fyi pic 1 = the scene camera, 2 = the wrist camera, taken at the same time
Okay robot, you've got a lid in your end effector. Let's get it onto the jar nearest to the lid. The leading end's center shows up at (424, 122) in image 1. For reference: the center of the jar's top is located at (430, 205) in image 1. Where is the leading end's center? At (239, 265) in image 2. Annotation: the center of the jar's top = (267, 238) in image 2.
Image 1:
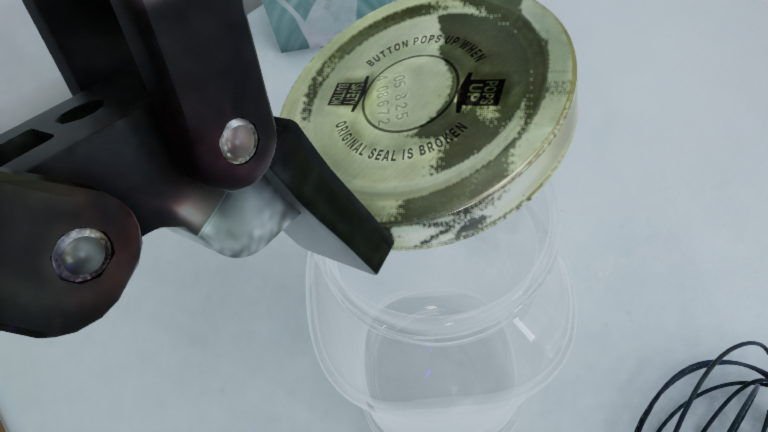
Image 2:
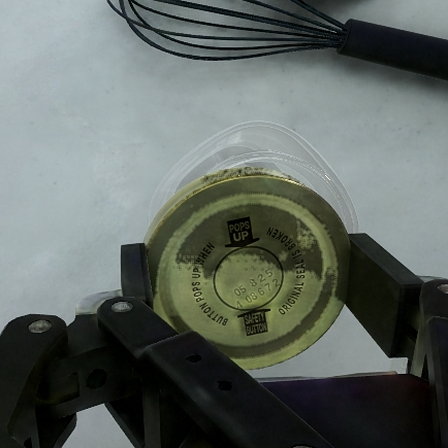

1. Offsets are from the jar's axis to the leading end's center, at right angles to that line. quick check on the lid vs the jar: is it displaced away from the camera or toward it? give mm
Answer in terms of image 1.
away from the camera, 12.9 mm
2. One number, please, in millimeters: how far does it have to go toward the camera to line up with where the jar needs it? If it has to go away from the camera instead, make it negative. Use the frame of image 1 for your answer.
+12.9 mm
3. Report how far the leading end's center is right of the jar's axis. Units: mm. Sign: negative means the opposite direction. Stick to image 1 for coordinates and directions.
-0.4
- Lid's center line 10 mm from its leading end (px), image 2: (247, 278)
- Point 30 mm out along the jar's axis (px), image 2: (282, 251)
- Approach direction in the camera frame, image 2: [0.09, -0.10, 0.99]
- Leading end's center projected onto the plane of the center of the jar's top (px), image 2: (235, 257)
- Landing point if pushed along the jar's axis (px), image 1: (426, 163)
